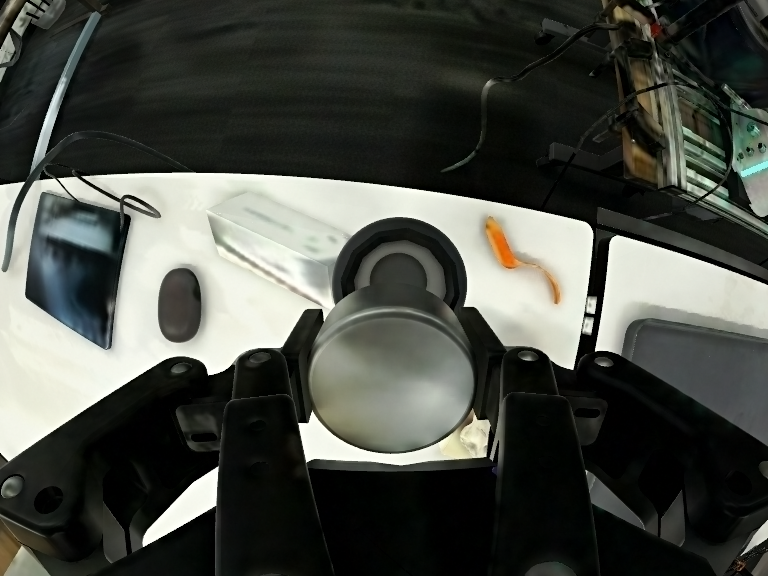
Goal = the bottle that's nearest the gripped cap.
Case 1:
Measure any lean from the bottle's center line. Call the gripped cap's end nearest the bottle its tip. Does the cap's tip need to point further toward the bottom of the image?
Yes

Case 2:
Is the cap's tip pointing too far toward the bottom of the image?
No

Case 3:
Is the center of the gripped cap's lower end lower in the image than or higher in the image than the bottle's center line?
Lower

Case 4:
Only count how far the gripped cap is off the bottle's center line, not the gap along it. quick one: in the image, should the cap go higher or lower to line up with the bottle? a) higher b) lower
a
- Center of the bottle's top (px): (400, 287)
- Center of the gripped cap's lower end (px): (391, 353)
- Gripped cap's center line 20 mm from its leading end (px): (391, 385)
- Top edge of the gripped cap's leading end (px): (391, 281)
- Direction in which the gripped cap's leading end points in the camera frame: [0.03, -0.27, 0.96]

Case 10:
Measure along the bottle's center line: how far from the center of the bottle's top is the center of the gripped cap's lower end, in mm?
Hard to tell when looking along the axis: probably 9 to 22 mm. A look from the side would help.
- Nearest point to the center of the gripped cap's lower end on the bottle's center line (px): (400, 288)
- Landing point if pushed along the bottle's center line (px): (392, 347)
